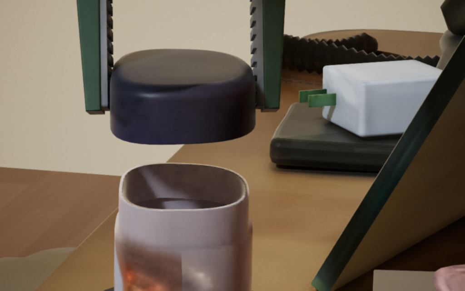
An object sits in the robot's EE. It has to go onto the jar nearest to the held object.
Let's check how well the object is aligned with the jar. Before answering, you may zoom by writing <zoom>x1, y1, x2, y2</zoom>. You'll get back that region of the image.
<zoom>80, 50, 320, 290</zoom>
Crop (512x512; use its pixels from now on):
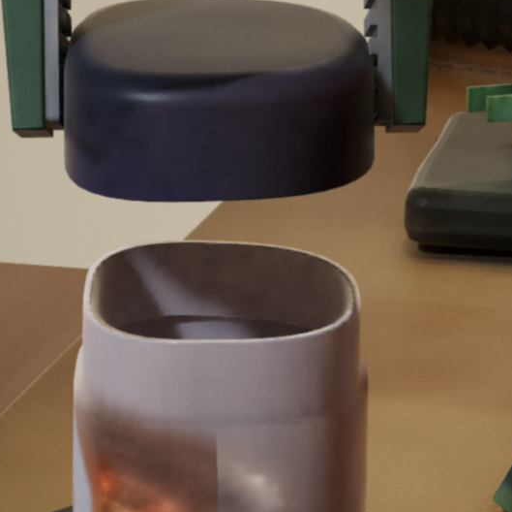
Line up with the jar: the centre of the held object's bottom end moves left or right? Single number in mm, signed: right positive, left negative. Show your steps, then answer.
Bottom at (220, 150), jar at (222, 288)
Gap along the axis ≈ 19.8 mm
Pushed straight on, it lands at (219, 280)
Its miss has a component of 3.3 px left
Scale that way ≈ 6.77 px/mm
Offset = 3.3 / 6.77 = 0.5 mm
Answer: 0.5
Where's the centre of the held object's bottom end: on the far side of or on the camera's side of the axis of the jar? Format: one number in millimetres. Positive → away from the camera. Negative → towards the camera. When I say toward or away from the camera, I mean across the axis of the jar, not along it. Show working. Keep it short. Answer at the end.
Bottom at (220, 150), jar at (222, 288)
Gap along the axis ≈ 19.8 mm
Pushed straight on, it lands at (219, 280)
Its miss has a component of 7.8 px away from the camera
Scale that way ≈ 1.85 px/mm
Offset = 7.8 / 1.85 = 4.2 mm
Answer: 4.2
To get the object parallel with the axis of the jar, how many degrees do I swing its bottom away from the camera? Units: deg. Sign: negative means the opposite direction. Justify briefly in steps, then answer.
If it were straight, the object would be seen about 76° from end-on
It's seen about 76° from end-on
Its tail end leans 76 - 76 = 0°
Answer: 0
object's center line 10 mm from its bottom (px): (220, 84)
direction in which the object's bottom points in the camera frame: [-0.01, 0.97, 0.26]
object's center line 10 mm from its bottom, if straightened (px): (220, 83)
